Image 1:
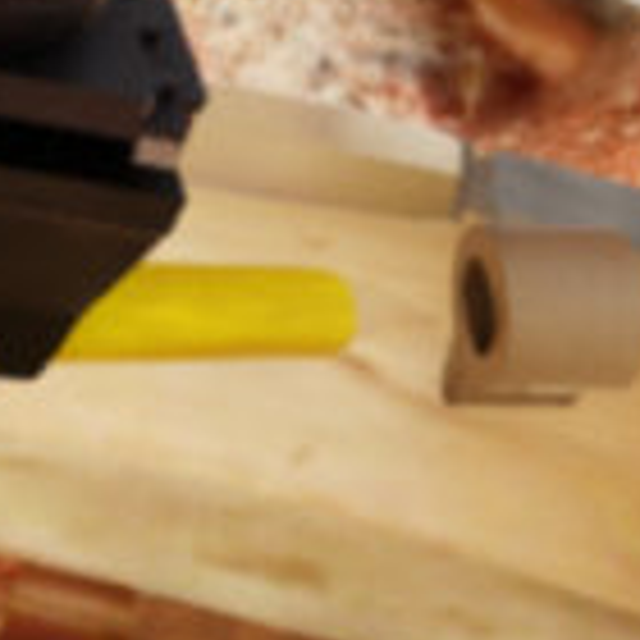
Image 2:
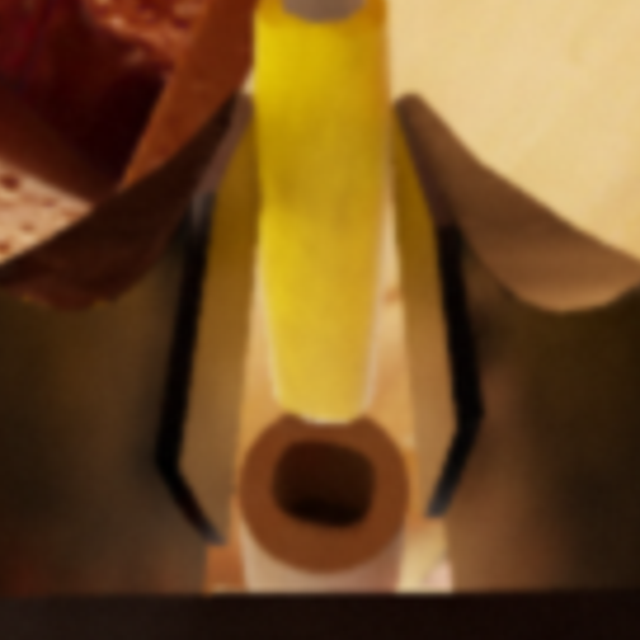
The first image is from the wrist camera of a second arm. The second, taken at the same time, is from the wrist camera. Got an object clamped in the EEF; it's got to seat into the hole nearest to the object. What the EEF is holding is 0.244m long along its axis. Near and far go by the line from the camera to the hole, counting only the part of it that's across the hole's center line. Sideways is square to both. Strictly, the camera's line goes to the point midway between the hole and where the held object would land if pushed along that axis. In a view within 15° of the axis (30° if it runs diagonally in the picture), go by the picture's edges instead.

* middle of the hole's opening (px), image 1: (478, 306)
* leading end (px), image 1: (351, 314)
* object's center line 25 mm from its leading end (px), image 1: (252, 312)
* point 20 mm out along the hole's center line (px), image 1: (401, 306)
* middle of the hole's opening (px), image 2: (323, 481)
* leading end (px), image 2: (323, 395)
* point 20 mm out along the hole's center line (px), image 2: (324, 436)
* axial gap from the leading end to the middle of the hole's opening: 33 mm
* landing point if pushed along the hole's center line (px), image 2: (323, 472)
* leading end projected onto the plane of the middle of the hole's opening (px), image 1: (477, 313)
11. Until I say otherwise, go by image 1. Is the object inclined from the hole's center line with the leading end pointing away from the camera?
yes
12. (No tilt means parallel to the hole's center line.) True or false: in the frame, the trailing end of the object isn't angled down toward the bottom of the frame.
True
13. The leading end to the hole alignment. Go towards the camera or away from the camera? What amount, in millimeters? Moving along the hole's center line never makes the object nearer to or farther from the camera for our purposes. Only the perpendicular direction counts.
2 mm towards
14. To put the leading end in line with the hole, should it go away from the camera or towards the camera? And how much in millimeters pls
2 mm towards
